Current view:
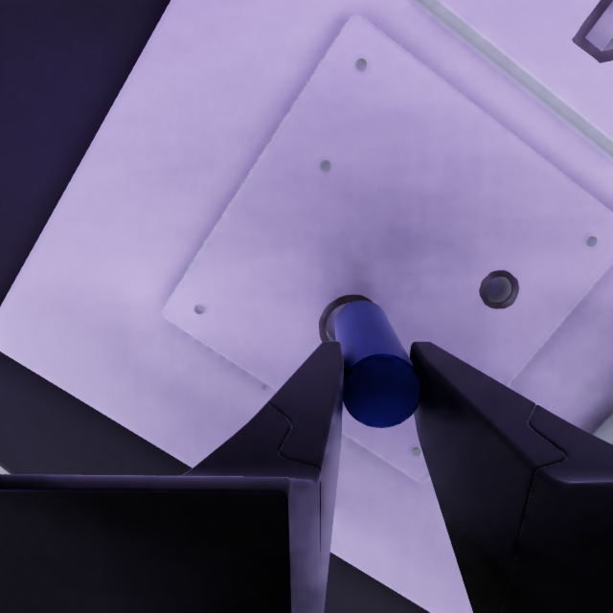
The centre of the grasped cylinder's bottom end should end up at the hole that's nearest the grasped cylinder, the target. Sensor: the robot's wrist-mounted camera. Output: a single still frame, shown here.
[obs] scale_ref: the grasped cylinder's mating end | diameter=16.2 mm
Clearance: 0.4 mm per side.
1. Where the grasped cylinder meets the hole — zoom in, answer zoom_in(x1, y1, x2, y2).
zoom_in(240, 220, 430, 410)
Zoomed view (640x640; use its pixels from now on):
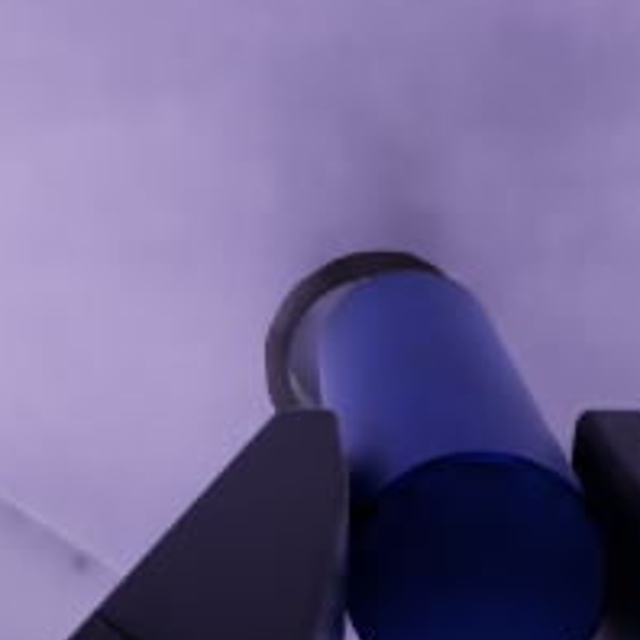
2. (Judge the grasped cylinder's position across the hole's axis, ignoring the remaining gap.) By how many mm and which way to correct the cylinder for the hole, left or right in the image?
3.1 mm left
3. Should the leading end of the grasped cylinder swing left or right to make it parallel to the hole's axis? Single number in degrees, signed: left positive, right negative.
+1
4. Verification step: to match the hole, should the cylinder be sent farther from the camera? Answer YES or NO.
YES
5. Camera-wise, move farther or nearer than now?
Farther
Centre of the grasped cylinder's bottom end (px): (407, 355)
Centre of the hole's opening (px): (375, 362)
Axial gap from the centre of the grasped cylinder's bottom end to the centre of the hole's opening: 0.0127 m
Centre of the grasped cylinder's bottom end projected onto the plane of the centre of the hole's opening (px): (394, 320)
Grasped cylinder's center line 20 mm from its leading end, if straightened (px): (433, 424)
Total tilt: 1°
